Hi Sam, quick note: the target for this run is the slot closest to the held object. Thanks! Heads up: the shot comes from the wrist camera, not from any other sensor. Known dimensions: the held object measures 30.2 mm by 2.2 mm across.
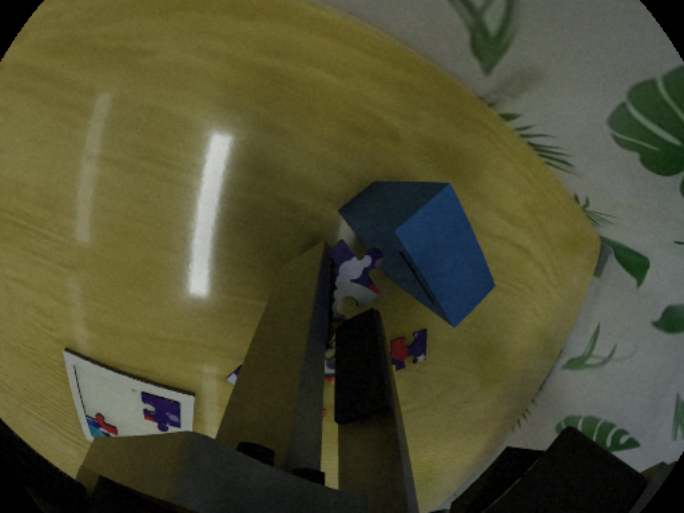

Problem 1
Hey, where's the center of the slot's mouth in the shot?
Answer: [418, 279]

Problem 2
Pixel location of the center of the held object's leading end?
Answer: [380, 251]

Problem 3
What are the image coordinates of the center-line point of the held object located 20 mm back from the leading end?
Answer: [344, 281]

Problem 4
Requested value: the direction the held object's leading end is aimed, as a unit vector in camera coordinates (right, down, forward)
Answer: [0.76, -0.64, 0.14]

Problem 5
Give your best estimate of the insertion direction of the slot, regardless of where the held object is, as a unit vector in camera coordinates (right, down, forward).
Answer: [0.76, -0.64, 0.06]

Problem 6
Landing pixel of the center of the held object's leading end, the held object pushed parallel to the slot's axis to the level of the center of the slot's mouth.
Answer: [386, 246]

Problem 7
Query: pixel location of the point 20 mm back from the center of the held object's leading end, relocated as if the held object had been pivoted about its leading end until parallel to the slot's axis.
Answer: [344, 281]

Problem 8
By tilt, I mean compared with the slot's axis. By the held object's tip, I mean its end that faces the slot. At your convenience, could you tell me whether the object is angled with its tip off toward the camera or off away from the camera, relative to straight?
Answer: Away

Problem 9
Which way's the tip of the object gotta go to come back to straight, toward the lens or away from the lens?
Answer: Toward

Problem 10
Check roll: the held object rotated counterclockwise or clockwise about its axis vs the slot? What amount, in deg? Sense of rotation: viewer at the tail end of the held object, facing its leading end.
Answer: clockwise, 2°

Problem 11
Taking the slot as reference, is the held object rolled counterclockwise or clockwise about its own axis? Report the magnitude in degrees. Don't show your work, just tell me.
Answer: clockwise, 2°

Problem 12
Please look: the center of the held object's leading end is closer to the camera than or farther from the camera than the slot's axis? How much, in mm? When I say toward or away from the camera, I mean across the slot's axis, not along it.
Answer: Unclear from this view: somewhere between 0.0 mm and 10.0 mm farther. I'd look again from closer, or from another side.

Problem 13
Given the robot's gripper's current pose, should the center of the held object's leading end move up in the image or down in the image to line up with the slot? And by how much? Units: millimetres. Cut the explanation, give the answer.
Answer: down, 19.3 mm

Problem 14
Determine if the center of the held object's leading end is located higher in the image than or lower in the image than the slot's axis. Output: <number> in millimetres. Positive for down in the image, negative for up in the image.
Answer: -19.3
